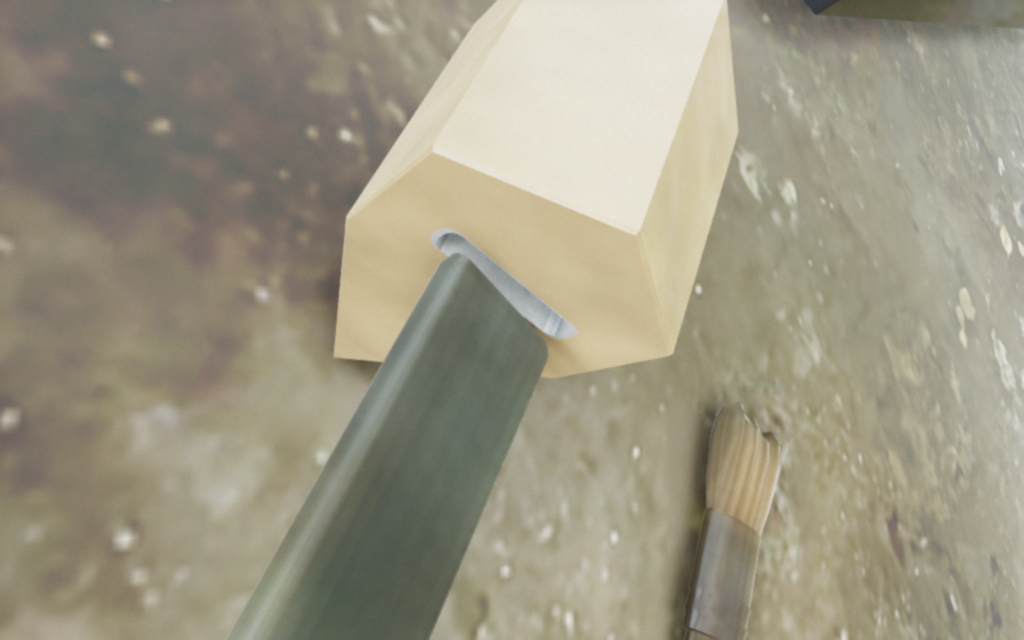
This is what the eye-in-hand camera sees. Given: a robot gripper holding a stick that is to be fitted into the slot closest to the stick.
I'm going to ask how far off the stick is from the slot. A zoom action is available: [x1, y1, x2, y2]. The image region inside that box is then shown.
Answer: [160, 80, 720, 640]
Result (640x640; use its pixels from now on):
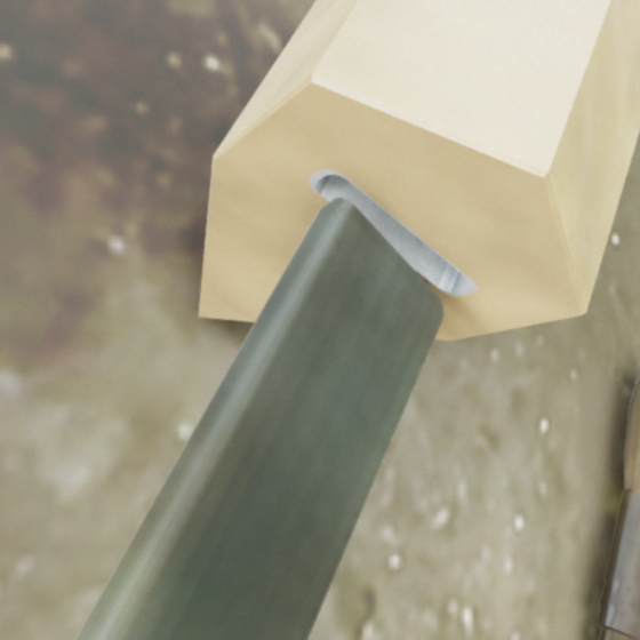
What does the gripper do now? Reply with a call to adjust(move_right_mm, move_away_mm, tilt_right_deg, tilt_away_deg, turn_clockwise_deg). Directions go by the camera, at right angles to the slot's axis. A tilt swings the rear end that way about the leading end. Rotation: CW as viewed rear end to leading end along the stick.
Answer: adjust(-0.4, -0.1, 1, 0, -13)
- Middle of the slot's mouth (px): [395, 237]
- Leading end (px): [390, 255]
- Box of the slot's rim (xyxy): [309, 170, 477, 294]
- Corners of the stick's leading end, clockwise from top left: [321, 198], [347, 193], [452, 307], [426, 308]
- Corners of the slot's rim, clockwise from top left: [309, 185], [335, 170], [477, 286], [447, 294]
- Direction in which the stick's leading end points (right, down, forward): [0.37, -0.80, 0.48]
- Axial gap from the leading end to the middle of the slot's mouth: 2.7 mm
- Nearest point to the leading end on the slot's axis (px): [387, 254]
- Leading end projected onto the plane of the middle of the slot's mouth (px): [398, 239]
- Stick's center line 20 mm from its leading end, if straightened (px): [323, 398]
